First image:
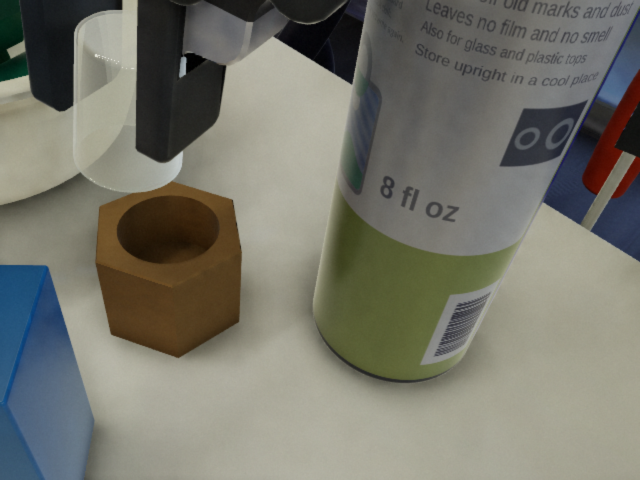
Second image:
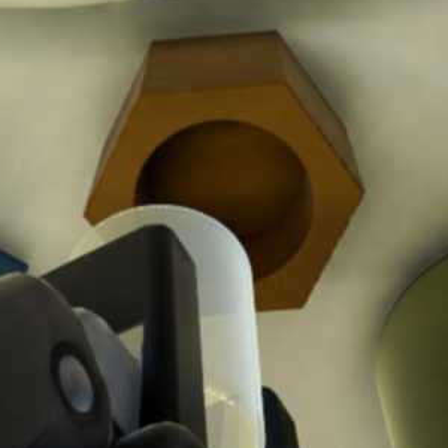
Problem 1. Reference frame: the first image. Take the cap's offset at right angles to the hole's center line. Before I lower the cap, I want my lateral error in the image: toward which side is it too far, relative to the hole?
The left.
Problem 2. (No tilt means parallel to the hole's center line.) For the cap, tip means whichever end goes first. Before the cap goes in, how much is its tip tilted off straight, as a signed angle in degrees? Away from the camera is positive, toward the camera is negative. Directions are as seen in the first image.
+5.6°
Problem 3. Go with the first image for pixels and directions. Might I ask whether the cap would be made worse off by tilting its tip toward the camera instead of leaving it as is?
No
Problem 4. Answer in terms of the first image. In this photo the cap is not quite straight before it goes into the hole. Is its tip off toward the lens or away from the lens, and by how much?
Away from the lens, 5.6°
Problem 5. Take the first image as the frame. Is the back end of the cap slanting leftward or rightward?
It slants rightward.
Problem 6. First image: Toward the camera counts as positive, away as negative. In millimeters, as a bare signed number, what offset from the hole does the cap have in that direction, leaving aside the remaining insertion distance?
3
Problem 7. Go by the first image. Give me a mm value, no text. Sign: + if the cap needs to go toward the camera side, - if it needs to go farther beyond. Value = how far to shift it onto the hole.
-3
